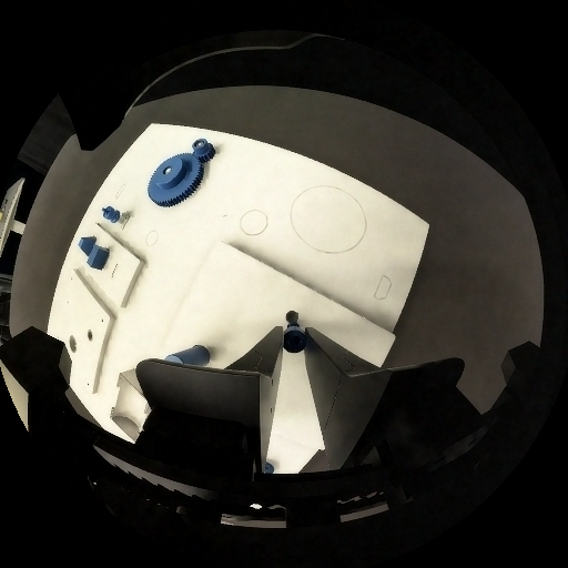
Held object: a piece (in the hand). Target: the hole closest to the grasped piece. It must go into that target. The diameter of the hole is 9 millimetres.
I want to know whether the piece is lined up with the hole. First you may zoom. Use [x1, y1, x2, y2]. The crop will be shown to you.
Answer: [210, 250, 330, 370]
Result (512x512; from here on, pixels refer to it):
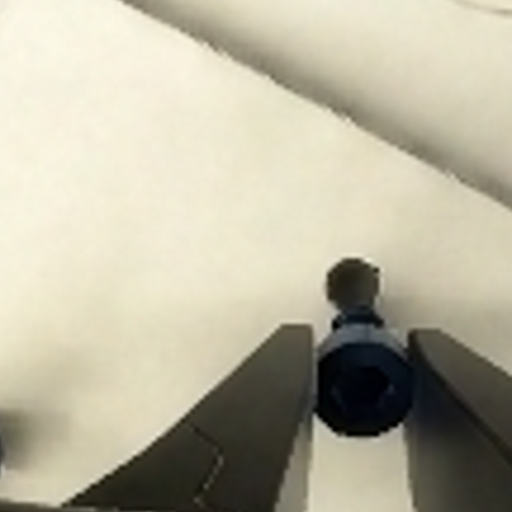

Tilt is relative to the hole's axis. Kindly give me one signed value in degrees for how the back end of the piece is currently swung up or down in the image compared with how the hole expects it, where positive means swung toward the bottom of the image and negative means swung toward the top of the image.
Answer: +11°

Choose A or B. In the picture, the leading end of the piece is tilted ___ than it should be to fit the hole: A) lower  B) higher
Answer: B

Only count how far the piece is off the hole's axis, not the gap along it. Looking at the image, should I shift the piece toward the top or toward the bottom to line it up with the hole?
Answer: Shift it toward the top of the image.
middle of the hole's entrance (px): (354, 285)
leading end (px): (357, 330)
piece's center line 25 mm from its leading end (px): (361, 382)
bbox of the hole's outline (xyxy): [325, 257, 382, 314]
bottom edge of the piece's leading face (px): (357, 356)
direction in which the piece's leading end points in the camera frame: [0.02, -0.05, 1.00]
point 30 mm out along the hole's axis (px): (356, 292)
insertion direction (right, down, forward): [0.03, 0.13, 0.99]

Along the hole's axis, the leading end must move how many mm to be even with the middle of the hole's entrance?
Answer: Can't tell exactly when looking along the axis: about 0 to 7 mm. A side view would settle it.
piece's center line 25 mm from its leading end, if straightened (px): (359, 346)
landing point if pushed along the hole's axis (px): (357, 327)
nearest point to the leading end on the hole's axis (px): (354, 286)
